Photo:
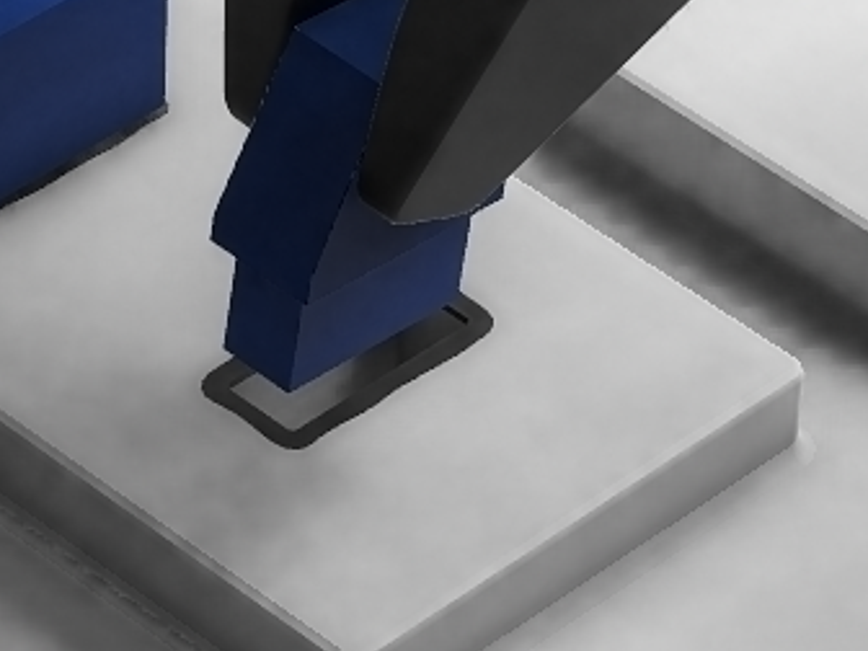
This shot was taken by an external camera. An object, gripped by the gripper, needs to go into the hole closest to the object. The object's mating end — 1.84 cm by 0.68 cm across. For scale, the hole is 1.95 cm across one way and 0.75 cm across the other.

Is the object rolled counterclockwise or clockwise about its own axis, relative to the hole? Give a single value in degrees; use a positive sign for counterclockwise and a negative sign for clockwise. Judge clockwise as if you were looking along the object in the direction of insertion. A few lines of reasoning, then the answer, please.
Across its bottom, its midline runs from (308, 300) to (374, 345)
Matched to the hole, that would run from (309, 300) to (373, 346)
So it's rolled about 2° counterclockwise
So: 2
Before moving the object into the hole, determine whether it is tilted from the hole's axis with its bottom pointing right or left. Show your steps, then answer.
Bottom at (341, 322)
20 mm back along its center line: (375, 106)
If it were straight, that would be at (351, 110)
The difference has a component of 23.4 px right
At about 13.88 px/mm, that's 23.4 / 13.88 = 1.7 mm
Its top leans asin(1.7 / 20) = 5° that way, so its bottom points left
So: Left
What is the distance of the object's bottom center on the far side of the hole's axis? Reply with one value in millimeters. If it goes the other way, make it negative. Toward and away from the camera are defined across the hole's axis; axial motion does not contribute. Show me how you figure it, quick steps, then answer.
Bottom at (341, 322), hole at (349, 353)
Gap along the axis ≈ 11.0 mm
Pushed straight in, it lands at (335, 435)
Its miss has a component of 83.3 px towards the camera
Scale that way ≈ 8.6 px/mm
Offset = 83.3 / 8.6 = 9.7 mm
So: -9.7
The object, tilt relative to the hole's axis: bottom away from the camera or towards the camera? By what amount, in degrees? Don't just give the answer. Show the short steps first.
If it were straight, the object would be seen about 50° from end-on
It's seen about 52° from end-on
Its top leans 52 - 50 = 2° away from the camera, so its bottom points towards the camera
So: 2 degrees towards
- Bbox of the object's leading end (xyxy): [222, 254, 458, 393]
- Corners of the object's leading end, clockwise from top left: (222, 347), (392, 254), (458, 298), (288, 393)
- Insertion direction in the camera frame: [-0.06, 0.77, 0.64]
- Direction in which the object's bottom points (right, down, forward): [-0.15, 0.78, 0.60]
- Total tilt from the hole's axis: 5 degrees
